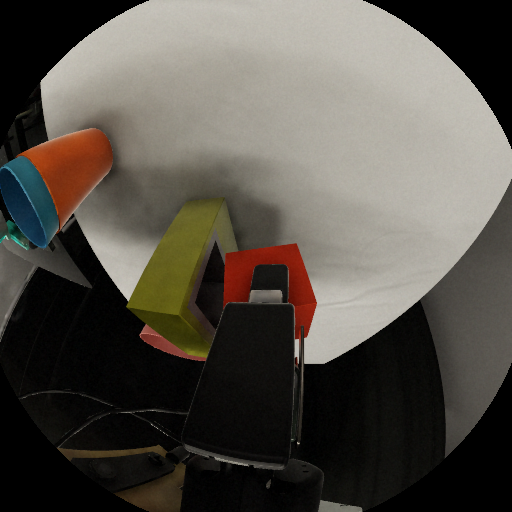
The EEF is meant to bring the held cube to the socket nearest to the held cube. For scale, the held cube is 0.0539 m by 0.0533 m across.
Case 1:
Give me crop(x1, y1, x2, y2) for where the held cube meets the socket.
crop(120, 200, 340, 420)
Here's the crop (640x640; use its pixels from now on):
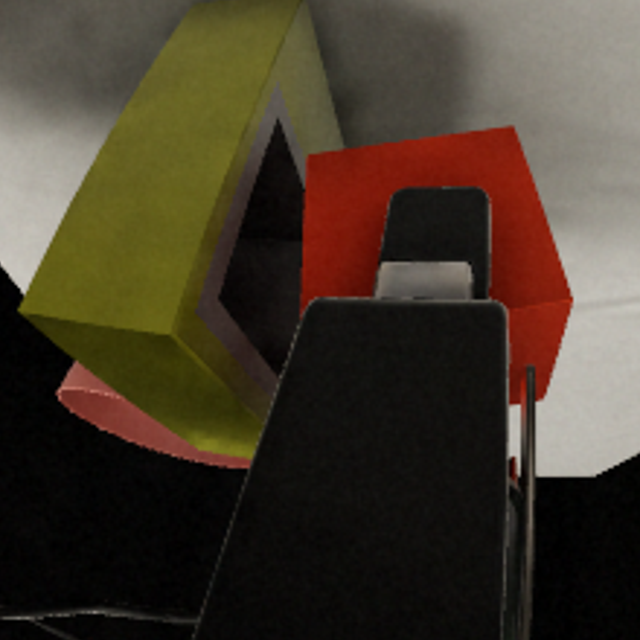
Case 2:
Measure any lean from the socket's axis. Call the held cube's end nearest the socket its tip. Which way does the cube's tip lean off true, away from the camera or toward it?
Toward
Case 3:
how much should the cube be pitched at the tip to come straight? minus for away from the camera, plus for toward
-6°
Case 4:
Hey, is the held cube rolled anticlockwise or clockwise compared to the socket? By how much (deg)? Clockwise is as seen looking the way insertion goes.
Clockwise, 2 degrees
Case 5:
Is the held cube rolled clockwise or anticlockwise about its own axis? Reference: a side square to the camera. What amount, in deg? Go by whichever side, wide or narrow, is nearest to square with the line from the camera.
Clockwise, 33 degrees
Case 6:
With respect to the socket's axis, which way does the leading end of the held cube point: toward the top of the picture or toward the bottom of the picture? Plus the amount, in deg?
Down, 8 degrees
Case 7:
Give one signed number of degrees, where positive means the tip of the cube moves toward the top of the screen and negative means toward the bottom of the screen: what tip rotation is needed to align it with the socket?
8
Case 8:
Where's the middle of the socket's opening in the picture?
(283, 263)
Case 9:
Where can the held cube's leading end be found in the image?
(327, 297)
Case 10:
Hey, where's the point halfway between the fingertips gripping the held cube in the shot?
(446, 255)
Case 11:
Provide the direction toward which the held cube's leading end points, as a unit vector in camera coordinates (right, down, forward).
[-0.99, 0.14, 0.02]
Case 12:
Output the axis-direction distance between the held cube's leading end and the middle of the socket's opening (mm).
11.6 mm
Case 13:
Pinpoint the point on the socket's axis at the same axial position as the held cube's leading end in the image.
(325, 264)
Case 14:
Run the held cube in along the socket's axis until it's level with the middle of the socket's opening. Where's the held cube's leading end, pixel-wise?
(285, 296)
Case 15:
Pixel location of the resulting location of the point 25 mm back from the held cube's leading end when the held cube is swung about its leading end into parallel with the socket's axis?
(423, 300)
